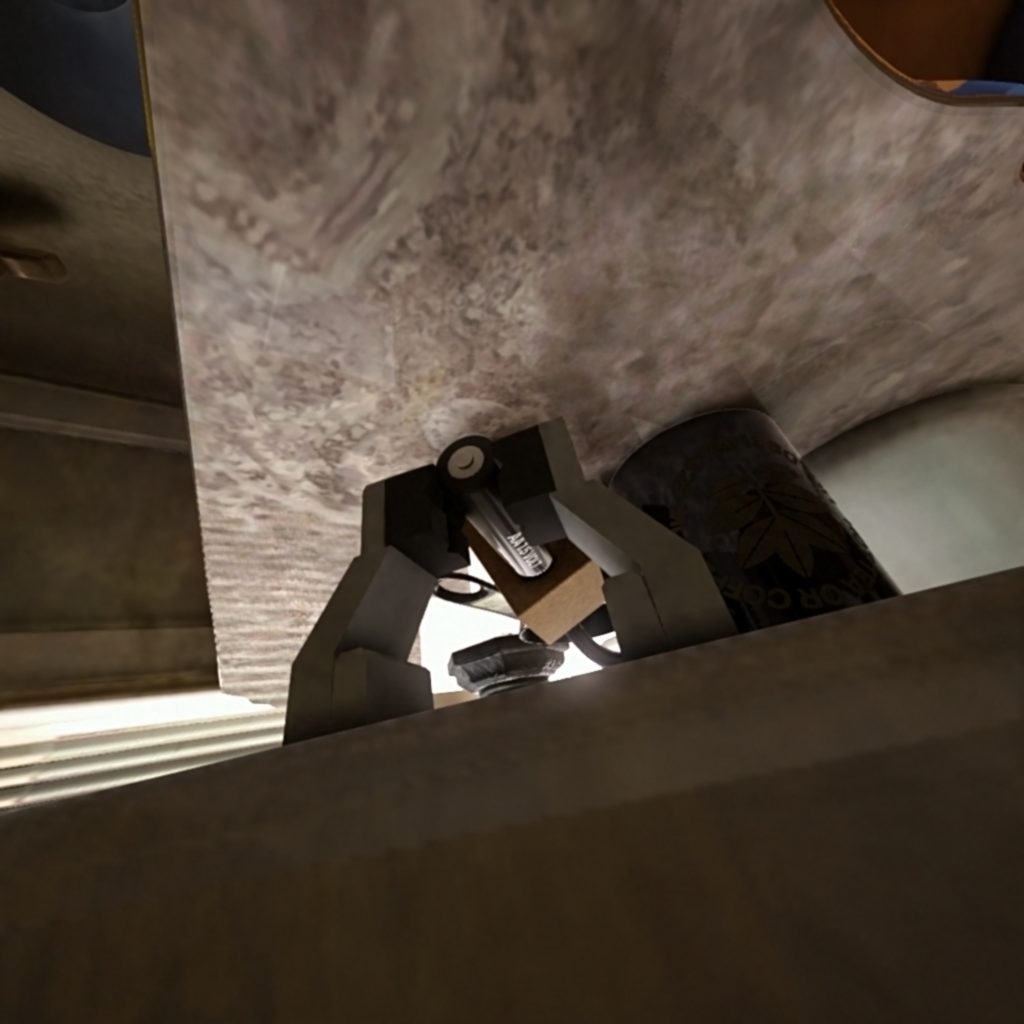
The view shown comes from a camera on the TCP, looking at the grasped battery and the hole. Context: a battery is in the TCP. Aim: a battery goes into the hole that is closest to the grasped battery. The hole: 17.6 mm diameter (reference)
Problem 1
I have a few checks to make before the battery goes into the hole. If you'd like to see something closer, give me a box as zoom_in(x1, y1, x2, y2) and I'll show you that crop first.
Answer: zoom_in(420, 450, 630, 660)
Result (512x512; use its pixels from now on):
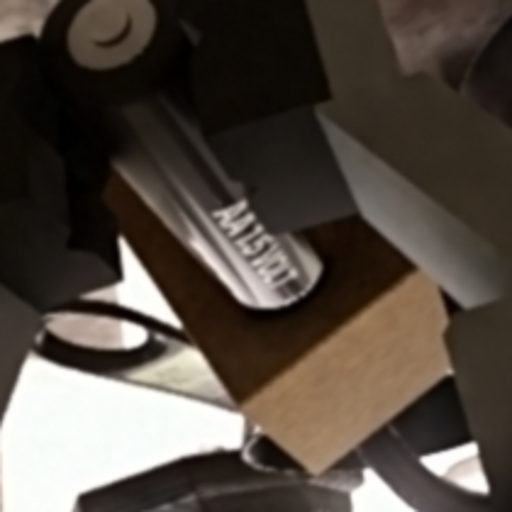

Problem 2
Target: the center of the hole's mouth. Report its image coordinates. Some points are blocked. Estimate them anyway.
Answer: (266, 252)

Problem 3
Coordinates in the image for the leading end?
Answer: (271, 254)

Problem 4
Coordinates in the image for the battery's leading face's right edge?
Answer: (327, 247)

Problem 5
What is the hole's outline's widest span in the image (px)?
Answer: 139 px

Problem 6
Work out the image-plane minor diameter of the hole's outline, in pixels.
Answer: 125 px

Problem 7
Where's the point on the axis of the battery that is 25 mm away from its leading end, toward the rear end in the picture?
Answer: (207, 164)

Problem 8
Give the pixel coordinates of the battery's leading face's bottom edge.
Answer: (272, 309)

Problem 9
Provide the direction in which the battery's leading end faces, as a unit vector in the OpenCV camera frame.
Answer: [0.30, 0.46, 0.84]

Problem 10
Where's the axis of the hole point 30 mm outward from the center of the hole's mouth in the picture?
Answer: (190, 140)

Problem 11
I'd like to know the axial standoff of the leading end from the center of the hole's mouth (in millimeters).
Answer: 2.3 mm

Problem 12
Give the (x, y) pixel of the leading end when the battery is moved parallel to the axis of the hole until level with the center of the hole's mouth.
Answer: (275, 261)

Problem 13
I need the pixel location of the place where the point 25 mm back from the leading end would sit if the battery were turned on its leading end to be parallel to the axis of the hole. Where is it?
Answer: (209, 163)

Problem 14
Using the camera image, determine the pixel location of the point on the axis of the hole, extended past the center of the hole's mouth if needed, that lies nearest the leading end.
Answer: (262, 245)

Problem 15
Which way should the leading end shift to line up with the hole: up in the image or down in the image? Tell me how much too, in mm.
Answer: up, 1.4 mm

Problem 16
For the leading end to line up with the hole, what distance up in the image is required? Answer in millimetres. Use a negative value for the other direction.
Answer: 1.4
